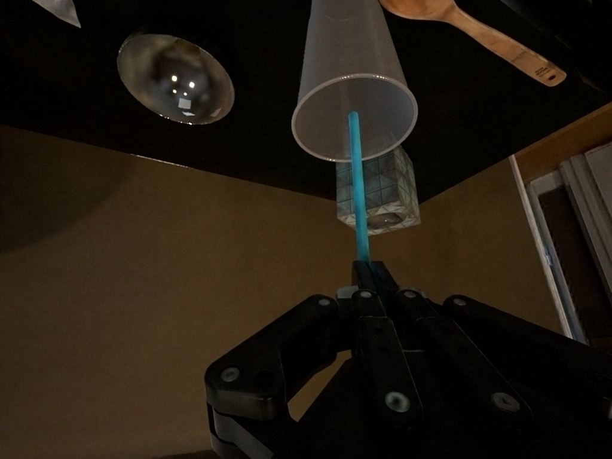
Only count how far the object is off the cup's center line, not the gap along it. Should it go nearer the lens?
No

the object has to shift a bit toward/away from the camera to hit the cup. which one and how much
away, 15.9 mm

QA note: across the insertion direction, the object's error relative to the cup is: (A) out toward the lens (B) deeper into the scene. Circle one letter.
A
